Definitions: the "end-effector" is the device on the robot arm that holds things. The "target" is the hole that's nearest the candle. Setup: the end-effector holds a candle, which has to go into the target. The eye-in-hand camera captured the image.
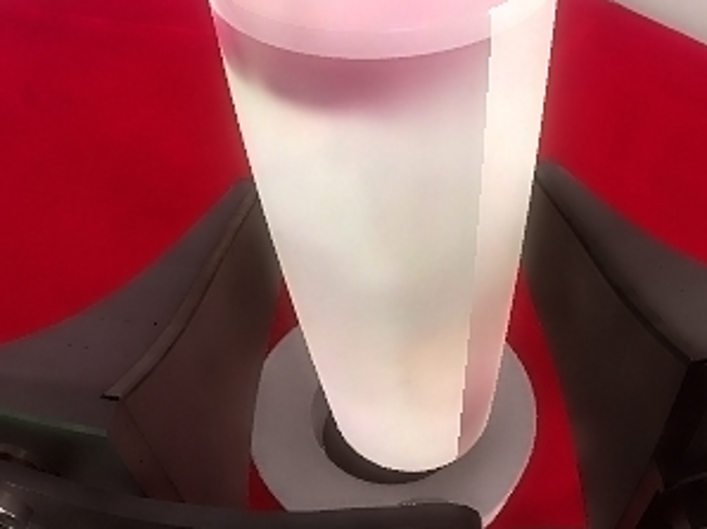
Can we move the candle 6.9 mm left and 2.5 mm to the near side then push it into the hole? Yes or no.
Yes. It's already straight, so go ahead.
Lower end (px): (411, 402)
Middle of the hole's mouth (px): (390, 412)
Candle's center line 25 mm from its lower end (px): (409, 371)
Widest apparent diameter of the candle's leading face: 155 px
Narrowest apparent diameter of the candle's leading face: 134 px
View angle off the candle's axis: 22 degrees
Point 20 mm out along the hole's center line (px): (386, 390)
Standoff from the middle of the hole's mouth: 0.8 mm
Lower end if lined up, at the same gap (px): (390, 411)
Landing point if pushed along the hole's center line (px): (411, 403)
